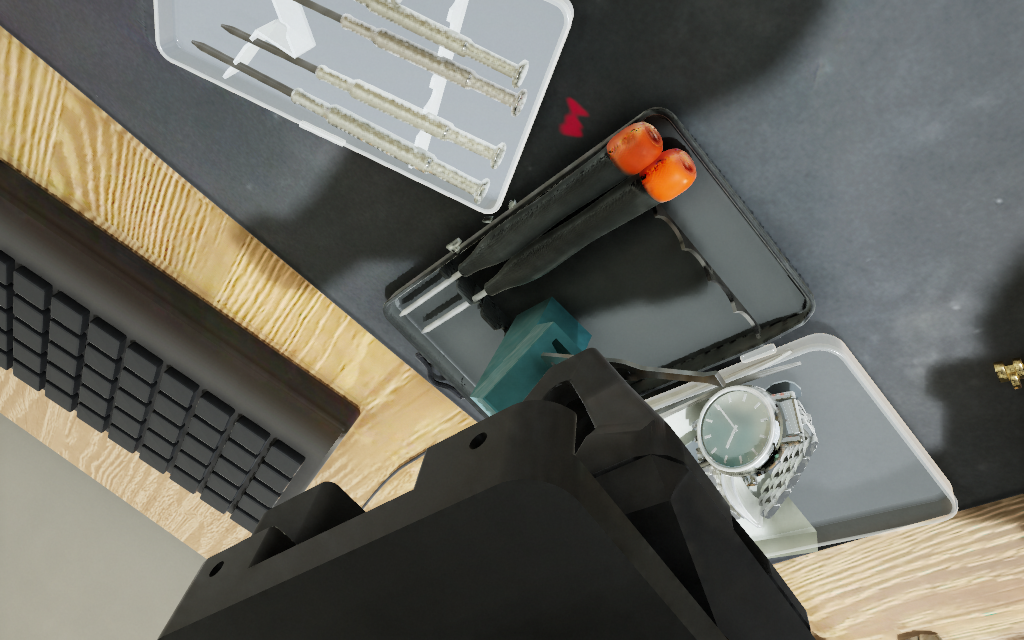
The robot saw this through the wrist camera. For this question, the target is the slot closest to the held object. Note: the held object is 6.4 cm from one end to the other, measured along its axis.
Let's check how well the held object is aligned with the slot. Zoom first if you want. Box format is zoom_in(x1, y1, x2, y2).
zoom_in(500, 320, 600, 420)
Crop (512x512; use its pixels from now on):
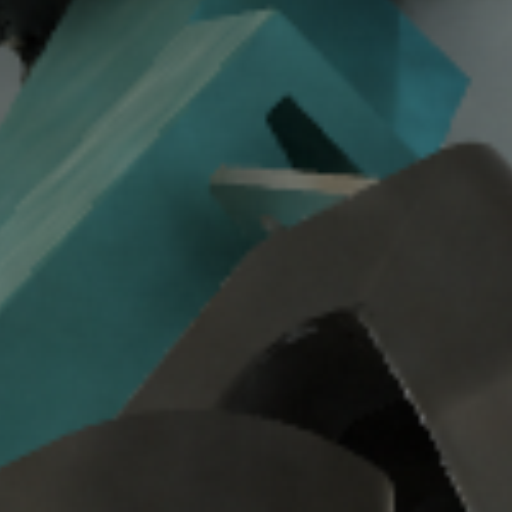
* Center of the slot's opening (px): [319, 163]
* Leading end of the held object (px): [239, 217]
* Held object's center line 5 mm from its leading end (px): [291, 222]
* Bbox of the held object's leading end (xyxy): [197, 165, 280, 268]
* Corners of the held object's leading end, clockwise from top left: [210, 165], [280, 252], [268, 268], [197, 180]
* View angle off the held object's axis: 34.5 degrees
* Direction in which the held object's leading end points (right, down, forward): [-0.52, -0.01, 0.85]
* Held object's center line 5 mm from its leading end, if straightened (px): [271, 215]
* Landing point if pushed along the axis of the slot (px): [230, 217]
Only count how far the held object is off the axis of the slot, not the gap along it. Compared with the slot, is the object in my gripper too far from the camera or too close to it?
It's too close to the camera.
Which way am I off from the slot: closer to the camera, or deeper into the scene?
Closer to the camera.
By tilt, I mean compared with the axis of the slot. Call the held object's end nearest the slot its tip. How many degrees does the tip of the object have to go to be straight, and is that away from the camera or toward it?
13.7°, away from the camera
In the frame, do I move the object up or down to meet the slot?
up
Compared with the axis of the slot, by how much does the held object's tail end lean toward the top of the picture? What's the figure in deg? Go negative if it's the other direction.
-4.6
